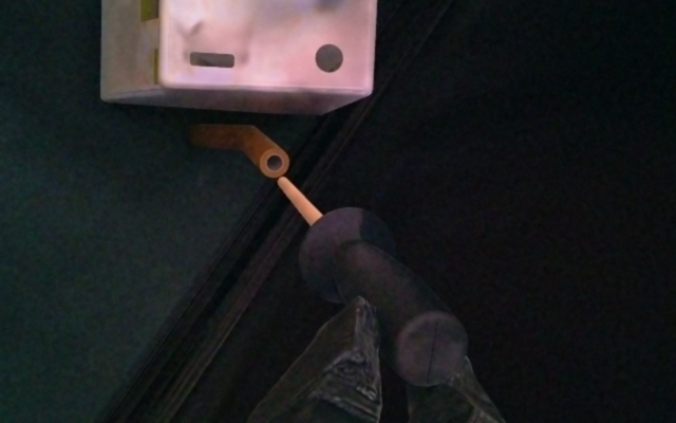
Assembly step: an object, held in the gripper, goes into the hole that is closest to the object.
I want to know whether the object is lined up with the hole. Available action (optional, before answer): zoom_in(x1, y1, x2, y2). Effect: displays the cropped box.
zoom_in(210, 90, 320, 200)
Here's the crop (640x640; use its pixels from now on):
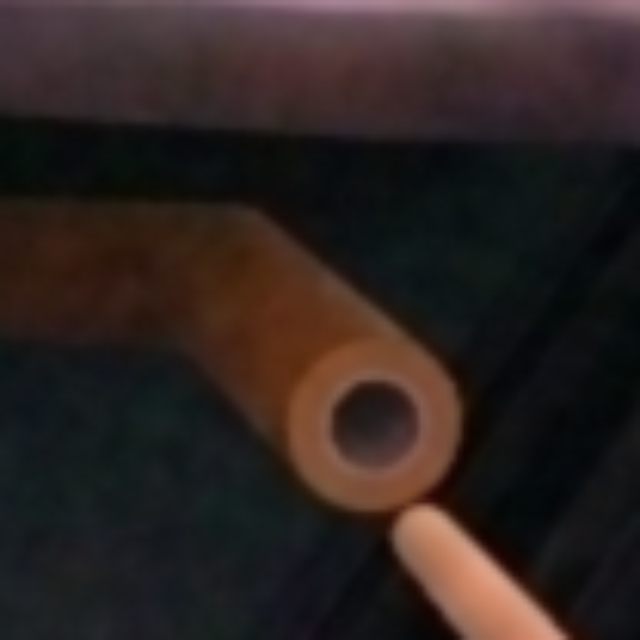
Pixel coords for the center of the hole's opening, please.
(374, 425)
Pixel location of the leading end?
(419, 532)
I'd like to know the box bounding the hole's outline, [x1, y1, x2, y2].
[329, 380, 419, 470]
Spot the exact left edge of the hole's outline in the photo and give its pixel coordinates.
(328, 428)
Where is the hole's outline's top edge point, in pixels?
(373, 379)
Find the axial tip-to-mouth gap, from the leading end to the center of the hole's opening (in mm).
10.5
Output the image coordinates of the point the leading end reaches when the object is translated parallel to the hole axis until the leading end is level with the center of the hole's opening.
(382, 494)
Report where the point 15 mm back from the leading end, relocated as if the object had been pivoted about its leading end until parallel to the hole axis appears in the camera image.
(477, 591)
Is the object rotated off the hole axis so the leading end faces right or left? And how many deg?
1° right
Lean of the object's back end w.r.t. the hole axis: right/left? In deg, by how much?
1° left
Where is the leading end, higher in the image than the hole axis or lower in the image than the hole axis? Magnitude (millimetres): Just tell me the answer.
4.3 mm lower
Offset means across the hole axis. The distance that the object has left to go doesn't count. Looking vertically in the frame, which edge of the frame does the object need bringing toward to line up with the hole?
The top edge
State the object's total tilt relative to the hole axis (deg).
1
